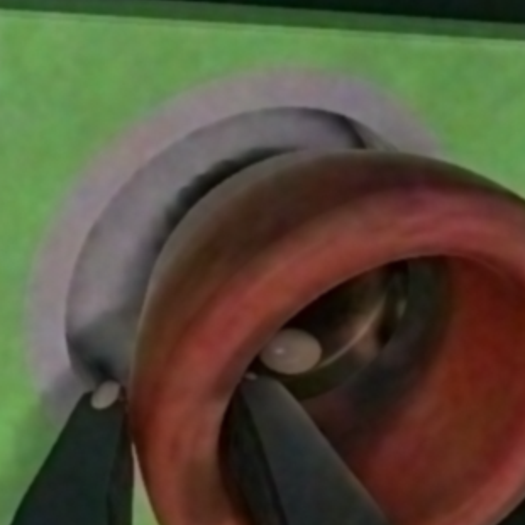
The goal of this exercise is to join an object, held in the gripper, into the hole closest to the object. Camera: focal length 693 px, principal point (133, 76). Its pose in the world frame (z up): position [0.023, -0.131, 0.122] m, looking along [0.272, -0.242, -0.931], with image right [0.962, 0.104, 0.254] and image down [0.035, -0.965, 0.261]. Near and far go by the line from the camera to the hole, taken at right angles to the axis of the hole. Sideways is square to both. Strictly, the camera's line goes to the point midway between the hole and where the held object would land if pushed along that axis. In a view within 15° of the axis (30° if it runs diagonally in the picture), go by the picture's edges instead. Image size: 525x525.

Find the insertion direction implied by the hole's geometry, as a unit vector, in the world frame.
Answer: [0.00, 0.00, -1.00]
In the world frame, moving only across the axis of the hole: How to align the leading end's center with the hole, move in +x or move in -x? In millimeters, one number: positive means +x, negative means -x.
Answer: -3.5
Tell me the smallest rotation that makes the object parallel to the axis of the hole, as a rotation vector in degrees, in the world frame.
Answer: [-3, 0, 0]
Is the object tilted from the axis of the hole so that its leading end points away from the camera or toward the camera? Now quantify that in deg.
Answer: 2° toward
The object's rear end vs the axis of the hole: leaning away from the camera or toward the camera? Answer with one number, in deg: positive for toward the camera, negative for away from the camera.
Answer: -2
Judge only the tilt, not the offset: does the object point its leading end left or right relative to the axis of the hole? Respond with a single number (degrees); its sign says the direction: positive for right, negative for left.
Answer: 2
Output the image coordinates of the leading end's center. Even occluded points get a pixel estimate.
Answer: (289, 285)
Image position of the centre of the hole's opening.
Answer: (262, 296)
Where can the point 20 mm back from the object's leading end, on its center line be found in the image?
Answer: (348, 362)
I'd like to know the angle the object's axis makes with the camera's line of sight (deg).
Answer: 44
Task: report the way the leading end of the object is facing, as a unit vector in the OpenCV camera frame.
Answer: [-0.25, -0.31, 0.92]
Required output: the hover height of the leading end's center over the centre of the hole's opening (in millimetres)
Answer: 2.5
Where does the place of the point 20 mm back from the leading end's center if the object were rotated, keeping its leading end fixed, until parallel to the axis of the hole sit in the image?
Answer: (350, 356)
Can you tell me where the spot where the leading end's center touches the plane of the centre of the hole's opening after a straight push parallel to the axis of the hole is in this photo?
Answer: (282, 277)
